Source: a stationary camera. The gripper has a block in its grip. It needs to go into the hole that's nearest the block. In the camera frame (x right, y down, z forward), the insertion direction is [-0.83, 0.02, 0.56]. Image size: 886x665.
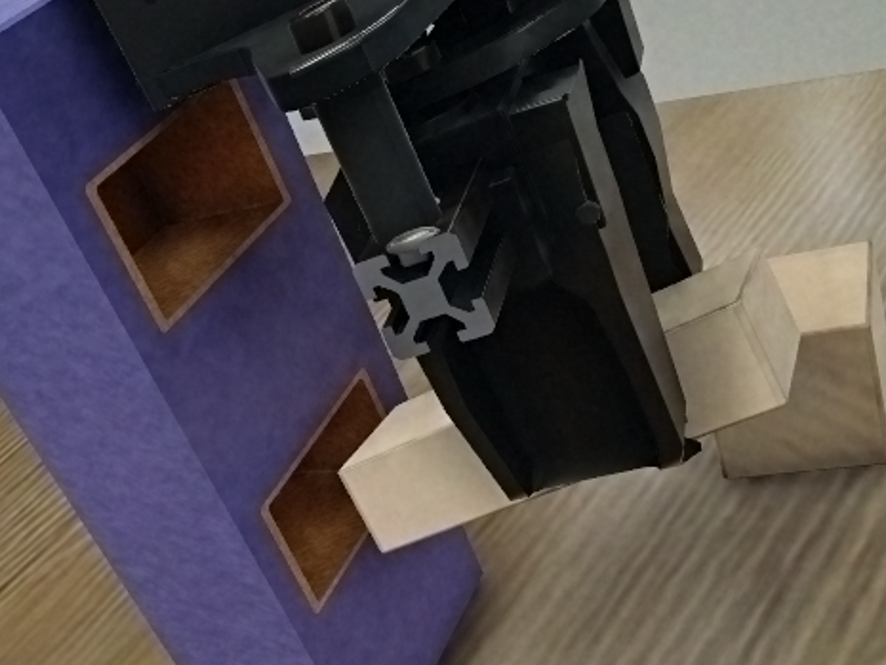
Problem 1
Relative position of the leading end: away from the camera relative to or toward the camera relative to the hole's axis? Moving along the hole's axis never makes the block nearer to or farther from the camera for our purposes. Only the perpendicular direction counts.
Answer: toward
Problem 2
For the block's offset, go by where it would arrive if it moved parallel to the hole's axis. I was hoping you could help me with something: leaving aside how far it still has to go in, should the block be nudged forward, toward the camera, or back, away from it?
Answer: back
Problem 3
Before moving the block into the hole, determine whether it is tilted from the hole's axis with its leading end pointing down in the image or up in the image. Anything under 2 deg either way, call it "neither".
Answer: down
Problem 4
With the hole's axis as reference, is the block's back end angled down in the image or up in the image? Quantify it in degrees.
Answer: up, 18 deg
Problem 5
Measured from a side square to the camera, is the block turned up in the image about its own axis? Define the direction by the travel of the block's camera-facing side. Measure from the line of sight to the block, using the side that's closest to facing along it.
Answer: no
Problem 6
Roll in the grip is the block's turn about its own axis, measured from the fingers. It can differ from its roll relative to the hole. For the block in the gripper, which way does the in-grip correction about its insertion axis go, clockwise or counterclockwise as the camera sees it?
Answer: counterclockwise
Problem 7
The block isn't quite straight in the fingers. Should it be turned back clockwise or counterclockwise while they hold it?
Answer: It should be turned back counterclockwise, 12 degrees.
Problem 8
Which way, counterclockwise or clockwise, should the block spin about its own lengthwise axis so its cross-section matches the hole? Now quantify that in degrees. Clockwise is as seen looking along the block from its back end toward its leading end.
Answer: counterclockwise, 14 deg
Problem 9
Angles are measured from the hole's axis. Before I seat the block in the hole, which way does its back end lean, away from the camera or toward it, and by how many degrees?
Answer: Away from the camera, by 3 degrees.
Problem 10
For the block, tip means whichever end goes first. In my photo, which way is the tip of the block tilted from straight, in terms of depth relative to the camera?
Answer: Toward the camera
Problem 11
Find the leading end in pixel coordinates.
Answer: (388, 477)
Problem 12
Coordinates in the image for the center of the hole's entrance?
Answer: (341, 486)
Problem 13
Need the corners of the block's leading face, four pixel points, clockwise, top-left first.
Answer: (396, 404), (436, 479), (379, 557), (331, 473)
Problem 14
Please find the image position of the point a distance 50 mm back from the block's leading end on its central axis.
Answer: (696, 350)
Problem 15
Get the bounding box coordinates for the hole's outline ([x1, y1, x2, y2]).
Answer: [267, 374, 404, 604]
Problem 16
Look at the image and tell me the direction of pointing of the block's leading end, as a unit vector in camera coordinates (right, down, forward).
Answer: [-0.80, 0.32, 0.50]
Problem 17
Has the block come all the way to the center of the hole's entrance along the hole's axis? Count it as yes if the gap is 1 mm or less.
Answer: no
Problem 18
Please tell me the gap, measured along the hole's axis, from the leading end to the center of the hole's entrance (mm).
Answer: 10 mm
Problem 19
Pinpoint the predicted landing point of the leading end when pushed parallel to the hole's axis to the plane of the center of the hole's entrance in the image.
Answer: (333, 479)
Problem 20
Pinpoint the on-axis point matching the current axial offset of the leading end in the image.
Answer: (395, 484)
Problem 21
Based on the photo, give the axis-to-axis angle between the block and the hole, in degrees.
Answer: 18 deg
